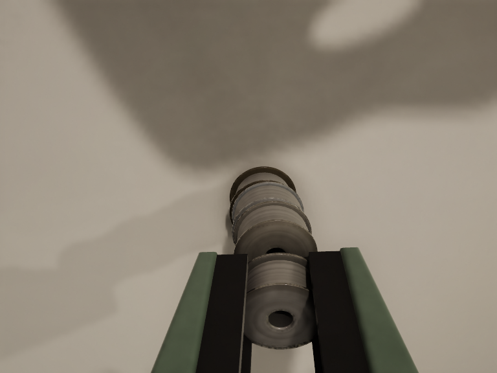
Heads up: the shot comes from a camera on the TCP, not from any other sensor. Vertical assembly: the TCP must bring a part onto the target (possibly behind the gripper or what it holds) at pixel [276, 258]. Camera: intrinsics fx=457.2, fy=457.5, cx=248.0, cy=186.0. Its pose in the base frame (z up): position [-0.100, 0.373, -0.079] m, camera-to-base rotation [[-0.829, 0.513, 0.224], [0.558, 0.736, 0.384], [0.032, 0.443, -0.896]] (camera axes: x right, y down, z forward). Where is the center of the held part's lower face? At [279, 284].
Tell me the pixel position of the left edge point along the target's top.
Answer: [233, 264]
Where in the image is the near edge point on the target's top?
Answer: [270, 222]
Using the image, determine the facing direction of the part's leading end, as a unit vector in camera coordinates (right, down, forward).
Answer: [0.03, -0.54, 0.84]
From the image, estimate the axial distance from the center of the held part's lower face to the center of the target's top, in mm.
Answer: 5.7 mm
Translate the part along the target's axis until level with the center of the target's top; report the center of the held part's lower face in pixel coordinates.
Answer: [277, 270]
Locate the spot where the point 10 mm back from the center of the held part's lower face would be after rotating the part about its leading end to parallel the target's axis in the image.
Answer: [283, 311]
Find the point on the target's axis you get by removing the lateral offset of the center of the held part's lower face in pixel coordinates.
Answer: [277, 271]
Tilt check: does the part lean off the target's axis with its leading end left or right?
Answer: right
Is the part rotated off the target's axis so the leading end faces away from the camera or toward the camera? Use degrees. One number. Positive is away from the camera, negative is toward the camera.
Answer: -6
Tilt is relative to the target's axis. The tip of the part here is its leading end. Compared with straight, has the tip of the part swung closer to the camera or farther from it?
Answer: closer
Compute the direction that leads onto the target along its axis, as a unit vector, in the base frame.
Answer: [0.00, 0.00, -1.00]
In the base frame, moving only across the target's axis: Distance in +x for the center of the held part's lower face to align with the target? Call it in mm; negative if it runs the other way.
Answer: -1.7
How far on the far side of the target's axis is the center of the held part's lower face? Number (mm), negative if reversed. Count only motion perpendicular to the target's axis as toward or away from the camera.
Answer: 3.9
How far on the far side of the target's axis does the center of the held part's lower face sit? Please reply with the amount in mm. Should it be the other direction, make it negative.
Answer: 3.9
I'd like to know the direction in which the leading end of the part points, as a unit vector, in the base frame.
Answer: [-0.12, -0.05, -0.99]
